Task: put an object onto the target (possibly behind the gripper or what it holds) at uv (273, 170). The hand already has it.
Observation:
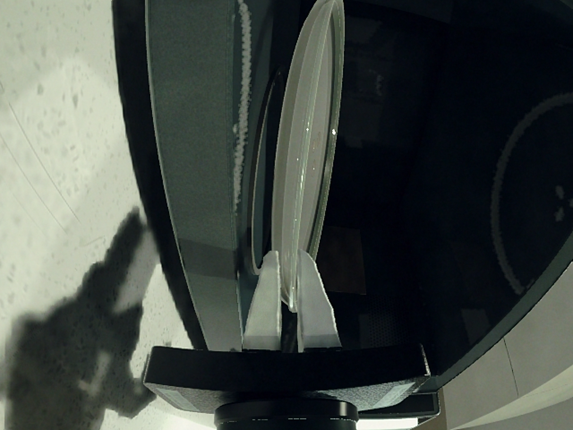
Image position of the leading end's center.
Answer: (309, 150)

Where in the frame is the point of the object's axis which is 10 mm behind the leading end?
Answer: (319, 151)

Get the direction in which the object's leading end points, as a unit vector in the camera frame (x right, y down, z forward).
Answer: [-0.97, -0.16, 0.17]

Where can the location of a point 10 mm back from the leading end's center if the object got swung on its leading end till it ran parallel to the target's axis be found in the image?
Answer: (319, 151)

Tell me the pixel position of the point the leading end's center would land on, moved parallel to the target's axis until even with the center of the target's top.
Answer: (277, 146)

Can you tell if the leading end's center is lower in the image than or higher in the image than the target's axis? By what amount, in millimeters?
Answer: 21.6 mm higher

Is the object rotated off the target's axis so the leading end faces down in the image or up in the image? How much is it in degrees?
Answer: 1° up

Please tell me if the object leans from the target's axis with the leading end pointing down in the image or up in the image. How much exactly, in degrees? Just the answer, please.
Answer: 1° up

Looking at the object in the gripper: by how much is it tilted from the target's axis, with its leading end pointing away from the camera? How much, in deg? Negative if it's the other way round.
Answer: 7
